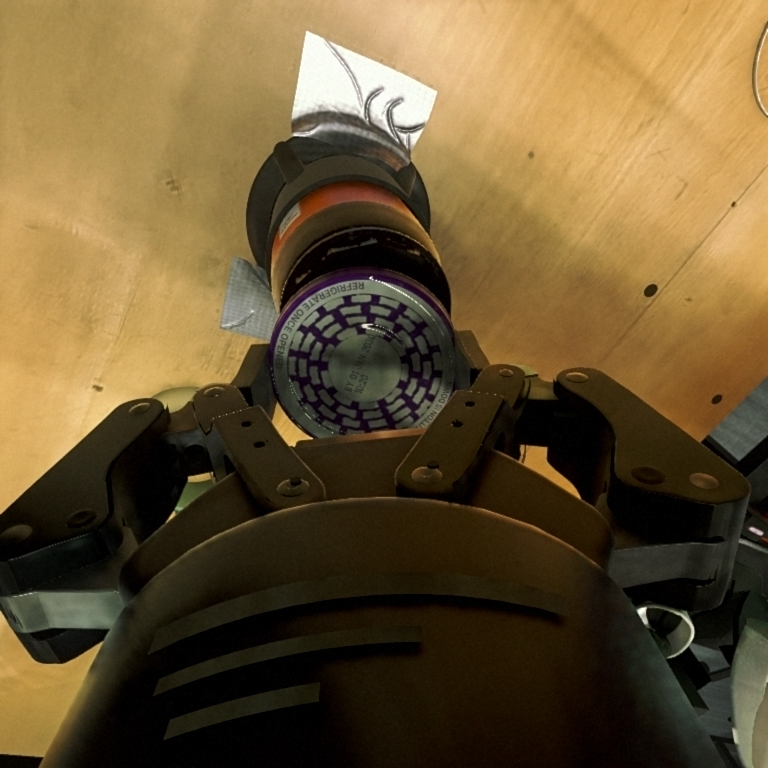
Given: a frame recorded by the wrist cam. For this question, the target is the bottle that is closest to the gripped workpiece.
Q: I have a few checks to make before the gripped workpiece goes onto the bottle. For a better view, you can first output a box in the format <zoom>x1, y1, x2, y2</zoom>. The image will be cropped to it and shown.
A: <zoom>190, 190, 510, 510</zoom>
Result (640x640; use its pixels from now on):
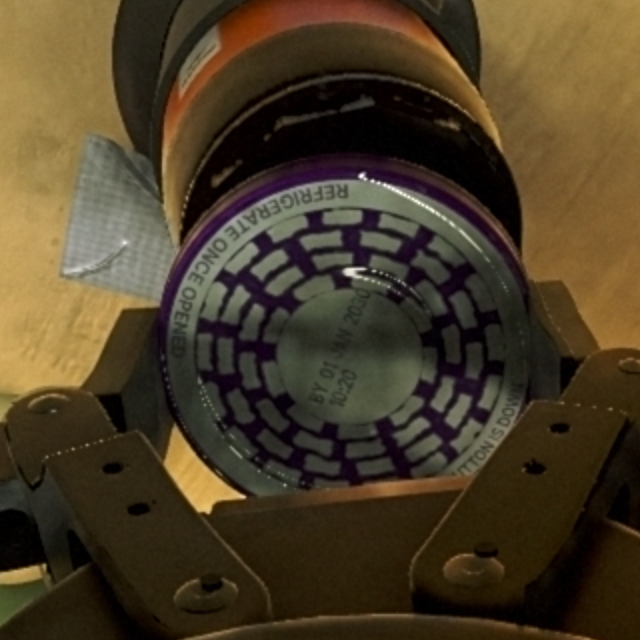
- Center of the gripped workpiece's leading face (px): (349, 342)
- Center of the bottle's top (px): (362, 272)
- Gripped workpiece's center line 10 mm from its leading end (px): (350, 363)
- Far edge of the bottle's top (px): (401, 405)
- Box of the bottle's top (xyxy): [194, 107, 522, 411]
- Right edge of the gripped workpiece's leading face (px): (532, 292)
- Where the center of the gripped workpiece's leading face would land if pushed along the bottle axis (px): (343, 322)
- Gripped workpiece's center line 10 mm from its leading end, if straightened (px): (357, 370)

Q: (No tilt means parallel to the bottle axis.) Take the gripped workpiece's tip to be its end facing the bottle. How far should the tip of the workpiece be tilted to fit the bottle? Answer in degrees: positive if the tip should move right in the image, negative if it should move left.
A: -4°

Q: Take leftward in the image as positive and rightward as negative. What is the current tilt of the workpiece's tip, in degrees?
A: -4°

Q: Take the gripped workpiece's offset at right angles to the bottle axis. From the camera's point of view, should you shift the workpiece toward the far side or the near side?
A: The near side

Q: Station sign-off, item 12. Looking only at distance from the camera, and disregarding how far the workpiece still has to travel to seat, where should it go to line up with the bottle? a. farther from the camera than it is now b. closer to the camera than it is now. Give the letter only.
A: b

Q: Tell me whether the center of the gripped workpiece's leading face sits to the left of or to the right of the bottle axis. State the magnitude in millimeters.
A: 6 mm left

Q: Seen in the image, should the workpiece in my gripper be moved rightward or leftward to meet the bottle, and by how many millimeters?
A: Rightward, 6 mm

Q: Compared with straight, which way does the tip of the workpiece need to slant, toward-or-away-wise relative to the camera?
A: Toward the camera

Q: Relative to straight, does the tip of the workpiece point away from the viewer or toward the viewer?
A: away
